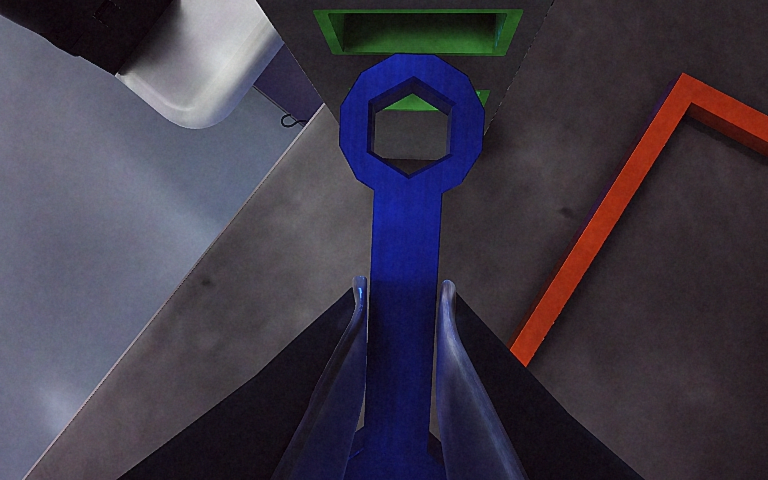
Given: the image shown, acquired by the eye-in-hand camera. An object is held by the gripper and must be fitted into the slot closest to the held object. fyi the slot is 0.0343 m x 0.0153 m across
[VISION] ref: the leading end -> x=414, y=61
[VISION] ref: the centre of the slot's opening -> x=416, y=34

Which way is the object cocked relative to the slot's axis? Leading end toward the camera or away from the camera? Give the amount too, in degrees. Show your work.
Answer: If it were straight, the object would be seen about 65° from end-on
It's seen about 71° from end-on
Its tail end leans 71 - 65 = 6° away from the camera, so its leading end points toward the camera
So: 6° toward
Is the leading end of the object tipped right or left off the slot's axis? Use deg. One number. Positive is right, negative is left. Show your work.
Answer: Leading end at x=414, y=61
50 mm back along its center line: x=402, y=296
If it were straight, that would be at x=400, y=301
The difference has a component of 1.7 px right
At about 4.7 px/mm, that's 1.7 / 4.7 = 0.4 mm
Its tail end leans asin(0.4 / 50) = 0° that way
So: 0
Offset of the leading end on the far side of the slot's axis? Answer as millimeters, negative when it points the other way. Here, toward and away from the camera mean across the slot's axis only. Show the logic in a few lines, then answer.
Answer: Leading end at x=414, y=61, slot at x=416, y=34
Gap along the axis ≈ 5.7 mm
Pushed straight in, it lands at x=415, y=35
Its miss has a component of 0.5 px away from the camera
Scale that way ≈ 2.55 px/mm
Offset = 0.5 / 2.55 = 0.2 mm
So: 0.2
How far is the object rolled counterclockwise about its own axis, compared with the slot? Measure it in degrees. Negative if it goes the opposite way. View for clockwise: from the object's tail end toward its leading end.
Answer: -3
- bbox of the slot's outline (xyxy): [327, 13, 508, 53]
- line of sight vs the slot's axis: 62°
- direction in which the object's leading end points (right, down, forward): [0.04, -1.00, -0.09]
